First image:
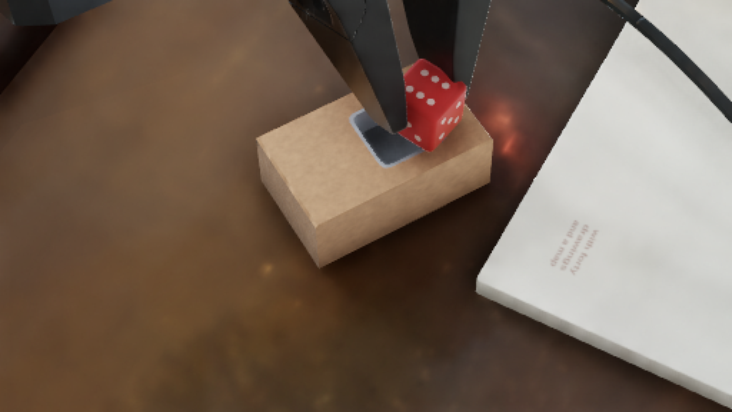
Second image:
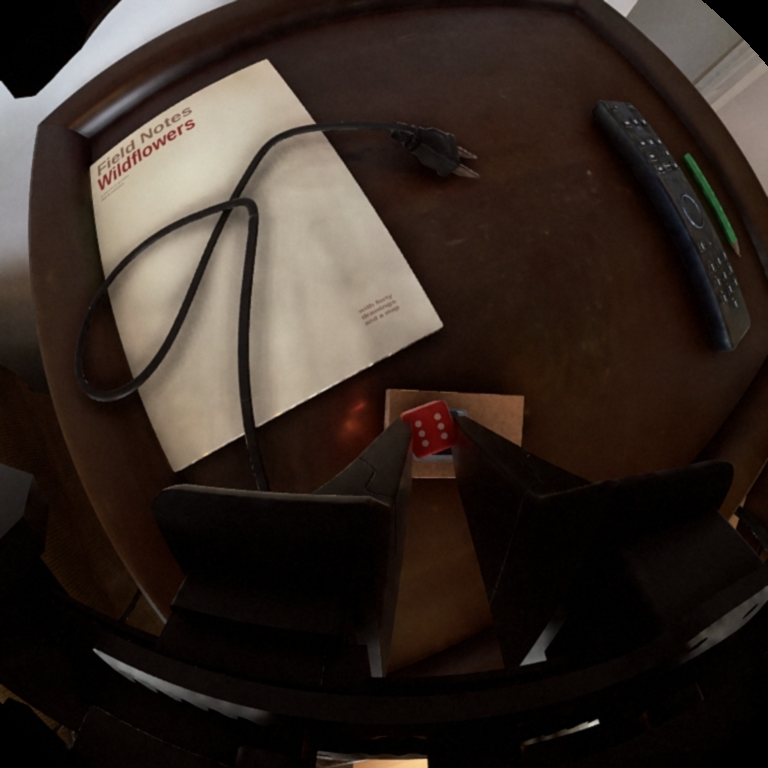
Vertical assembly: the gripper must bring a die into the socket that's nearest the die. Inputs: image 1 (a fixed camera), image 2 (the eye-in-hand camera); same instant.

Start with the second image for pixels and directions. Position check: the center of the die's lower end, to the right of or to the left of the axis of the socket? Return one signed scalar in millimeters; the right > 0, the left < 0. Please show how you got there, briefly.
Leading end at (425, 426), socket at (440, 435)
Gap along the axis ≈ 1.3 mm
Pushed straight in, it lands at (424, 426)
Its miss has a component of 16.2 px to the left
Scale that way ≈ 2.91 px/mm
Offset = 16.2 / 2.91 = 5.6 mm
So: -5.6

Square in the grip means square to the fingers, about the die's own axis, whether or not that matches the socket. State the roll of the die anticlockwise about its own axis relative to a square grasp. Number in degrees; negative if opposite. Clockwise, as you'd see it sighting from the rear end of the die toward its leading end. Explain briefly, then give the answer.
Across its leading end, its midline runs from (405, 434) to (444, 419)
Square in the fingers, that would run from (404, 427) to (446, 426)
So it's rolled about 20° anticlockwise
So: +20

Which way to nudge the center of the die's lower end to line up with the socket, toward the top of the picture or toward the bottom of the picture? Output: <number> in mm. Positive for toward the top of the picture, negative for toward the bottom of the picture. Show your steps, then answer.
Leading end at (425, 426), socket at (440, 435)
Gap along the axis ≈ 1.3 mm
Pushed straight in, it lands at (424, 426)
Its miss has a component of 9.2 px toward the top of the picture
Scale that way ≈ 2.95 px/mm
Offset = 9.2 / 2.95 = 3.1 mm
So: -3.1

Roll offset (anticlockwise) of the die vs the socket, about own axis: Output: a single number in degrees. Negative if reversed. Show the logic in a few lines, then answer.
Across its leading end, its midline runs from (405, 434) to (444, 419)
Matched to the socket, that would run from (404, 425) to (446, 427)
So it's rolled about 23° anticlockwise
So: +23

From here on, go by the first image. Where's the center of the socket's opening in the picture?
(397, 127)

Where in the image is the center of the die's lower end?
(423, 122)

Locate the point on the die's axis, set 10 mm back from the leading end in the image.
(426, 97)

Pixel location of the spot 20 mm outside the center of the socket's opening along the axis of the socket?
(397, 77)

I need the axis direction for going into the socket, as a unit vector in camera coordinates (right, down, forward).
[0.02, 0.54, 0.84]

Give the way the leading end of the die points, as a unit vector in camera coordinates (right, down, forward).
[-0.03, 0.54, 0.84]

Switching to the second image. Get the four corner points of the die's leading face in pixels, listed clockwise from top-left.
(398, 414), (437, 399), (451, 438), (412, 453)

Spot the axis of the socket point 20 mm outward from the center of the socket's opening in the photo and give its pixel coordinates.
(456, 443)

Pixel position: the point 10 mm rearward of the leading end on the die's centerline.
(429, 428)

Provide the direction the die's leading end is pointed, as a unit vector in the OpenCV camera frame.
[-0.01, 0.05, 1.00]

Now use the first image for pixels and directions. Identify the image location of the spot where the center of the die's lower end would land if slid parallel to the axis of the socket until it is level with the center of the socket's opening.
(423, 125)

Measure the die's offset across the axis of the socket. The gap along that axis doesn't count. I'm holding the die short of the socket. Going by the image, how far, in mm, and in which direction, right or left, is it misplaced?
6.4 mm, right

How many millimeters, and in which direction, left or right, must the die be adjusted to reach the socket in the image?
6.4 mm, left

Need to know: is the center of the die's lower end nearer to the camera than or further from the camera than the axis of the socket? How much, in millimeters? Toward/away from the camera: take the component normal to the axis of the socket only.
Further, 0.6 mm
